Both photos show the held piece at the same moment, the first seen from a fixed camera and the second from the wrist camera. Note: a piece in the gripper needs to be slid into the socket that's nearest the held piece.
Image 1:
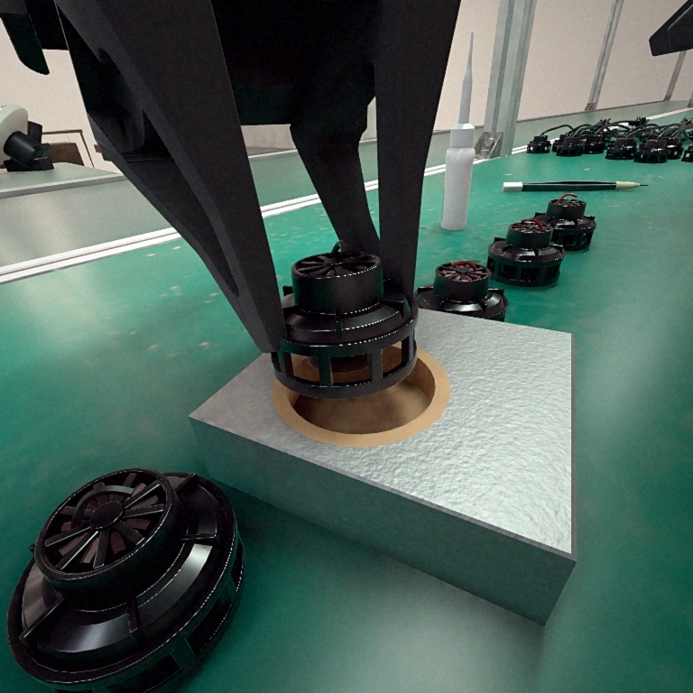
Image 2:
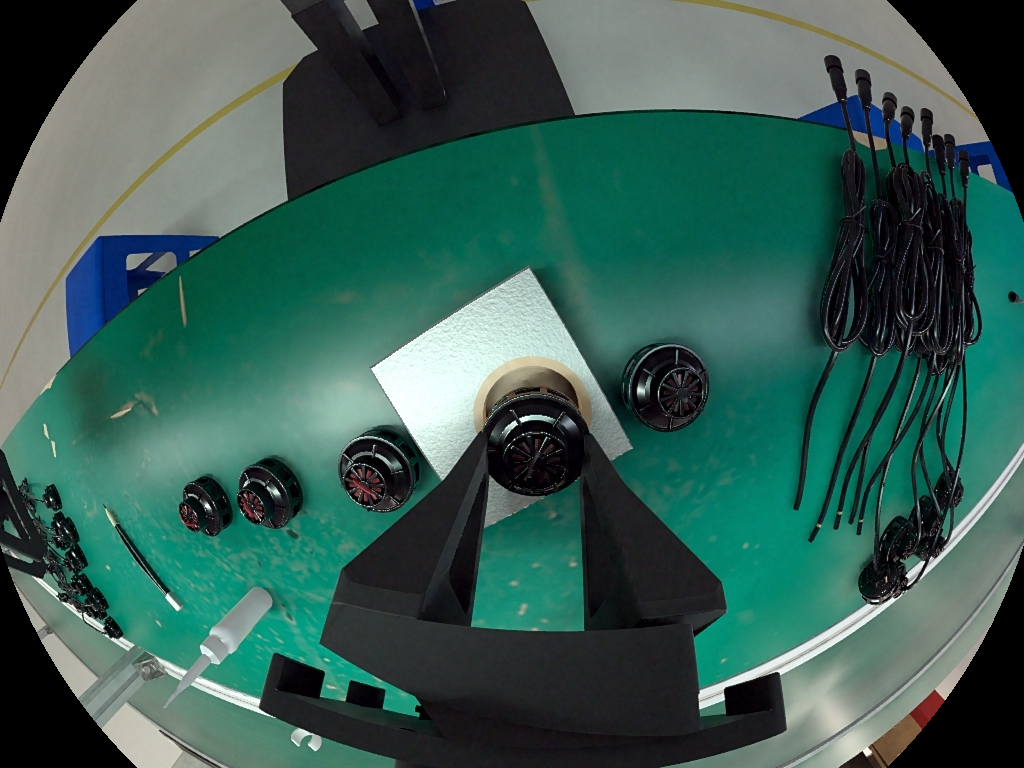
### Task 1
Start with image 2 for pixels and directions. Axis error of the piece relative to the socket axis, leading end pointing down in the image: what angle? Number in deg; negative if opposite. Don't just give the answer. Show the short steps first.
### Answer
Leading end at (534, 434)
30 mm back along its center line: (536, 468)
If it were straight, that would be at (537, 461)
The difference has a component of 6.8 px down in the image
At about 3.04 px/mm, that's 6.8 / 3.04 = 2.2 mm
Its rear end leans asin(2.2 / 30) = 4° that way, so its leading end points up in the image
Answer: -4
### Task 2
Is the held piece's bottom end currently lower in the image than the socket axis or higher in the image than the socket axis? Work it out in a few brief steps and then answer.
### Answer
Leading end at (534, 434), socket at (532, 415)
Gap along the axis ≈ 4.6 mm
Pushed straight in, it lands at (534, 430)
Its miss has a component of 15.0 px down in the image
Scale that way ≈ 2.46 px/mm
Offset = 15.0 / 2.46 = 6.1 mm
Answer: Lower
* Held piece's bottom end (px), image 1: (344, 357)
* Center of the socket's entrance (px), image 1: (360, 380)
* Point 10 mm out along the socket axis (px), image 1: (359, 349)
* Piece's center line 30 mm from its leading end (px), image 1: (334, 245)
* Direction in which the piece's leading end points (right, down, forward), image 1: [0.08, 0.88, 0.47]
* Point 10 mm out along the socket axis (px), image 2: (533, 422)
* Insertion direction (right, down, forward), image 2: [0.03, -0.15, 0.99]
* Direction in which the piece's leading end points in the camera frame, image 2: [0.05, -0.22, 0.97]
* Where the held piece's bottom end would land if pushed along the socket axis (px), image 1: (345, 370)
